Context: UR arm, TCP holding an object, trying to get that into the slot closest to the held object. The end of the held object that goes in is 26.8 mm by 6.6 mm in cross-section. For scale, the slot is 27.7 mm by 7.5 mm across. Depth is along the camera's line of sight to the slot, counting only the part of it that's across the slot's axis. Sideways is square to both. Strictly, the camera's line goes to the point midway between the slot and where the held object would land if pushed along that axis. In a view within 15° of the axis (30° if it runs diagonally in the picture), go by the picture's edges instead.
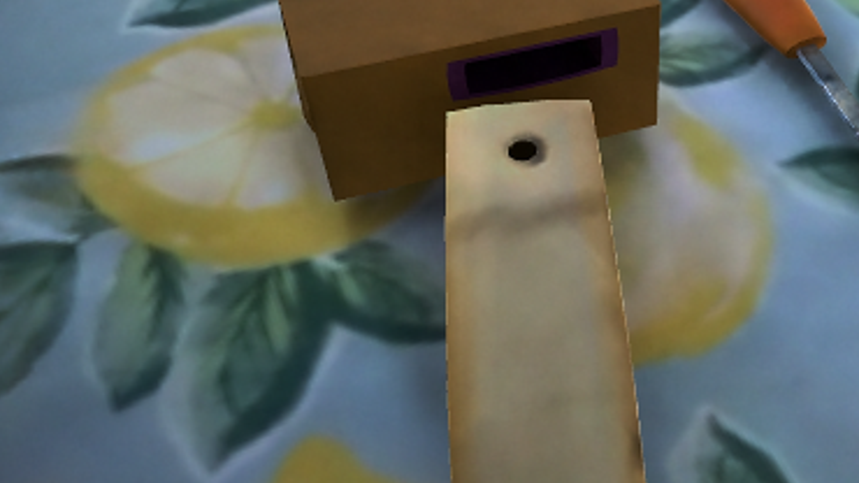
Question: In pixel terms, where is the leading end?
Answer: [516, 112]

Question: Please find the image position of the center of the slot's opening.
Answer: [535, 66]

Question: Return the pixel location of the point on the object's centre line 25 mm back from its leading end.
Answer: [526, 214]

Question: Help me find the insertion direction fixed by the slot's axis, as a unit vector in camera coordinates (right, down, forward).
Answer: [-0.36, -0.65, 0.67]

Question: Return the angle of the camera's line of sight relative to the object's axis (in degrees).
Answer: 42

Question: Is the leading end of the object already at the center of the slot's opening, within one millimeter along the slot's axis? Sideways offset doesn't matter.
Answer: No

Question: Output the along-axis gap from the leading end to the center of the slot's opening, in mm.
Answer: 13.0

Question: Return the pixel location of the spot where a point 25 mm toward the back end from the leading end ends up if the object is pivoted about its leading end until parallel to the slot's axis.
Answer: [561, 194]

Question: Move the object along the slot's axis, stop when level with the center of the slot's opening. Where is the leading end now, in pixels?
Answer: [496, 76]

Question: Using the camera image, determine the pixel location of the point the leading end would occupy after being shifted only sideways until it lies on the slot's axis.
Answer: [557, 101]

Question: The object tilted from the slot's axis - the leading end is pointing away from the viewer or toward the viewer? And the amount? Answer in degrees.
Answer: 2 degrees toward

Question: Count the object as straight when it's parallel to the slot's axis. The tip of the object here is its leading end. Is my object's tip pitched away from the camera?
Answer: No.

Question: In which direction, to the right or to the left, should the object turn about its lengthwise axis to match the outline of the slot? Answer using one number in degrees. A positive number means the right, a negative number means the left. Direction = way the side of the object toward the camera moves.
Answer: 2

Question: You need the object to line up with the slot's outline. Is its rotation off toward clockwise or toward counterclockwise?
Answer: It's off toward counterclockwise.

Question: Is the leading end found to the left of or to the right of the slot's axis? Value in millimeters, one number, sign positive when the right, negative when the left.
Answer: -7.4

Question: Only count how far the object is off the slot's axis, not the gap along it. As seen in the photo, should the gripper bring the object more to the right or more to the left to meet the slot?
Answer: It should bring it more to the right.

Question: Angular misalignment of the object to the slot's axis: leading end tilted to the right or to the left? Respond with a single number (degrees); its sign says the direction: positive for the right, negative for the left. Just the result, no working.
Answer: 16

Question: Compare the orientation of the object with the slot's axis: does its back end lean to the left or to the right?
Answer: Left
